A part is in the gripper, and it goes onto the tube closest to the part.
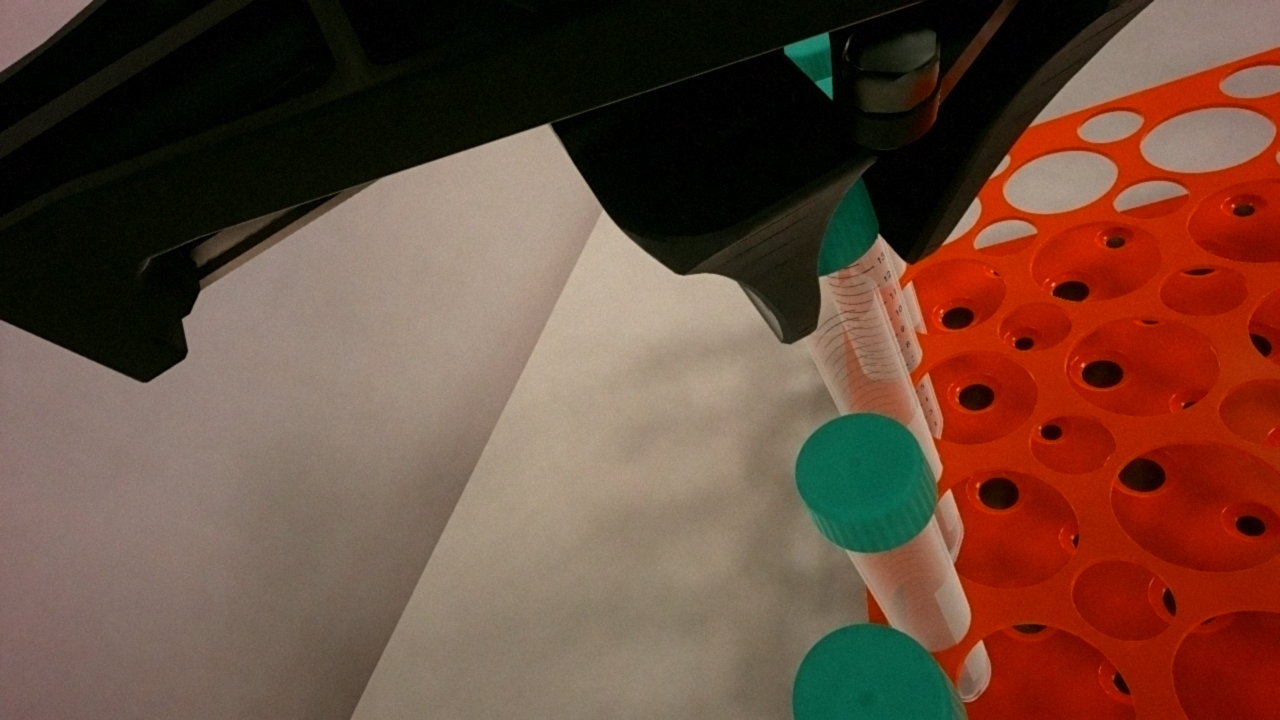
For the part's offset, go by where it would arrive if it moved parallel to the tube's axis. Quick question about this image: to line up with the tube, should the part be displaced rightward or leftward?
It should be displaced leftward.

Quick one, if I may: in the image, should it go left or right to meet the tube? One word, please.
left

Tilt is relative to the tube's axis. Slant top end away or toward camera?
toward

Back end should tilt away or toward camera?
toward

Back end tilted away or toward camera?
away

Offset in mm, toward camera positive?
-4.3 mm

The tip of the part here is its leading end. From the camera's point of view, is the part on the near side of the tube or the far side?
The far side.

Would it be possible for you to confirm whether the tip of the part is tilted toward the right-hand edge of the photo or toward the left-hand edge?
It is tilted toward the left-hand edge.
